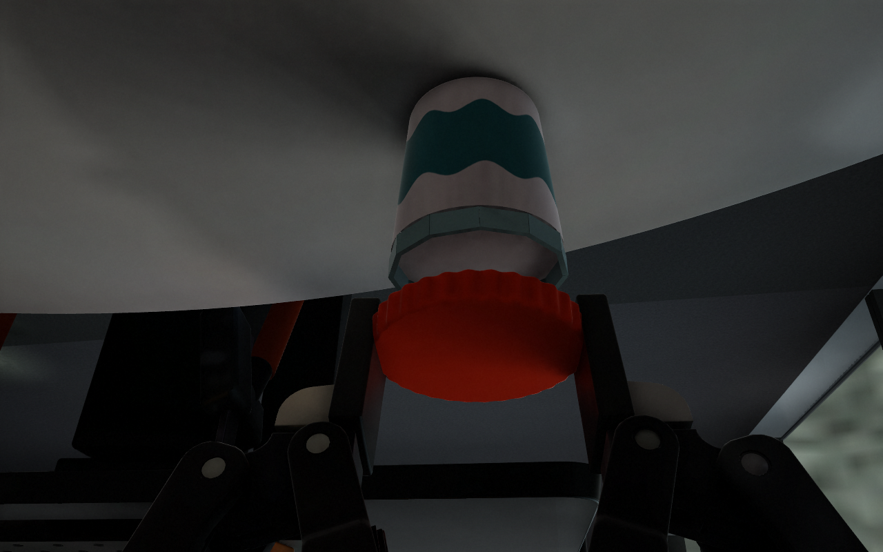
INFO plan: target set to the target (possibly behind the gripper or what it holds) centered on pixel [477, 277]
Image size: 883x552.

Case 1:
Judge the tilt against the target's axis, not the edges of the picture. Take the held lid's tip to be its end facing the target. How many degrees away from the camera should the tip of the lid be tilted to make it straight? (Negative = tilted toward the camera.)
-6°

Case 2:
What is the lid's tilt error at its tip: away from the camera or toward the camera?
The tip is off by 6° away from the camera.
